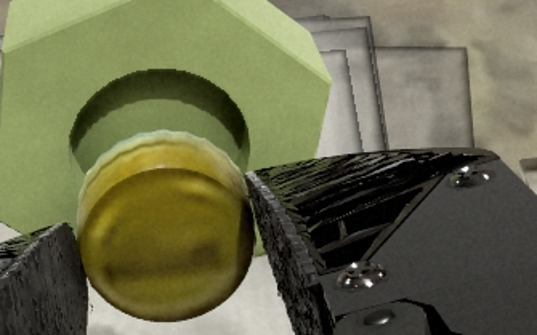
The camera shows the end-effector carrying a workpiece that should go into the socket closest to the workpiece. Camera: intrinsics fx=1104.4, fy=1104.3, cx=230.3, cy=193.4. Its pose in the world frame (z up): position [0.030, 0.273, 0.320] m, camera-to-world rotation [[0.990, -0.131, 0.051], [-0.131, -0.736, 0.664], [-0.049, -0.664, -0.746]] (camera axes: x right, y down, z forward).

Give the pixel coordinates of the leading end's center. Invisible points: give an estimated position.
(164, 210)

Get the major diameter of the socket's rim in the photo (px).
183

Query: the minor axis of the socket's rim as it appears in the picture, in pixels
160

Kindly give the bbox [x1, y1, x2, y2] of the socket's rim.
[67, 68, 250, 229]

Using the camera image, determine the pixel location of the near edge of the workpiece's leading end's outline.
(154, 129)

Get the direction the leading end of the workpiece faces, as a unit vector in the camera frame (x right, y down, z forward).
[-0.10, -0.41, 0.91]

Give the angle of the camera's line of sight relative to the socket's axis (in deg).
28

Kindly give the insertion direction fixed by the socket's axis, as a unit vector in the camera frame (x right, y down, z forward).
[-0.11, -0.50, 0.86]

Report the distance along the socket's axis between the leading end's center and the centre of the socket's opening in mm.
17.3 mm

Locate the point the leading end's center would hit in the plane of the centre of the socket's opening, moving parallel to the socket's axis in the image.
(158, 160)

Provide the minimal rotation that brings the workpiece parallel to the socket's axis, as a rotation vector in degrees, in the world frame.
[6, 0, 0]

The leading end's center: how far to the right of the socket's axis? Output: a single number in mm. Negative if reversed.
-0.4

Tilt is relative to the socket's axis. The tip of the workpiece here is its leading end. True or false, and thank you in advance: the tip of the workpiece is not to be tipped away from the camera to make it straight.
True

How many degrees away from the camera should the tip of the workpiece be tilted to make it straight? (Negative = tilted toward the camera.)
-6°

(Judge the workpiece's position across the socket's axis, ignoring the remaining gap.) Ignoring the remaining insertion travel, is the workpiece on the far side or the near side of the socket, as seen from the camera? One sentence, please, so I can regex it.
It is on the far side.

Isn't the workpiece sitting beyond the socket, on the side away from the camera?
Yes

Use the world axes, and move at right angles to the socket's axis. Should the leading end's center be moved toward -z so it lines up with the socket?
No

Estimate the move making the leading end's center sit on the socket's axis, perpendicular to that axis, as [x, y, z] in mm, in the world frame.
[0.5, 0.5, 1.5]
